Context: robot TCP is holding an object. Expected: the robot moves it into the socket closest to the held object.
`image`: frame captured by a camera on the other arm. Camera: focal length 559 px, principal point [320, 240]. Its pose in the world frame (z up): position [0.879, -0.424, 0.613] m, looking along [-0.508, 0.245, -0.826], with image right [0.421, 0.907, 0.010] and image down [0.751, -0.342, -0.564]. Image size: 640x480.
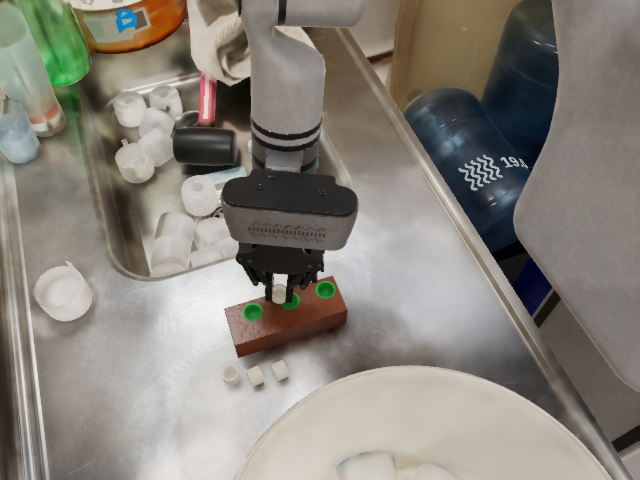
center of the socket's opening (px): [289, 300]
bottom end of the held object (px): [279, 296]
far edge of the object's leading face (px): [278, 288]
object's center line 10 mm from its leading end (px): [279, 293]
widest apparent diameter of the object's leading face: 17 px
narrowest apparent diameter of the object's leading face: 16 px
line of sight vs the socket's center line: 28°
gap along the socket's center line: 10 mm
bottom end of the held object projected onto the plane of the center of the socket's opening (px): [279, 300]
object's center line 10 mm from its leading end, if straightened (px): [278, 291]
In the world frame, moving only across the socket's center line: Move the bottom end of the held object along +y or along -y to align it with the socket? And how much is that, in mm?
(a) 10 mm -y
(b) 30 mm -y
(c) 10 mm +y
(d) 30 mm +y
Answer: c
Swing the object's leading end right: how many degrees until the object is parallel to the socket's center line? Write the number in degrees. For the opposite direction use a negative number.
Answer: 2
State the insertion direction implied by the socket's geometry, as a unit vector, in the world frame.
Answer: [0.00, 0.00, -1.00]
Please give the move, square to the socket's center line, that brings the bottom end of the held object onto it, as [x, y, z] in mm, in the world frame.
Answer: [4.9, 9.8, 0.0]
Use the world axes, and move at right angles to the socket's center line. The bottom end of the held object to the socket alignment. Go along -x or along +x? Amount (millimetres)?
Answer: 5 mm +x
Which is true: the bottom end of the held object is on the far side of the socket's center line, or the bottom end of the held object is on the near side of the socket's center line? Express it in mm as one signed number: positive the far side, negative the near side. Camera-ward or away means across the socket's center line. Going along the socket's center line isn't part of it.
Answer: 2
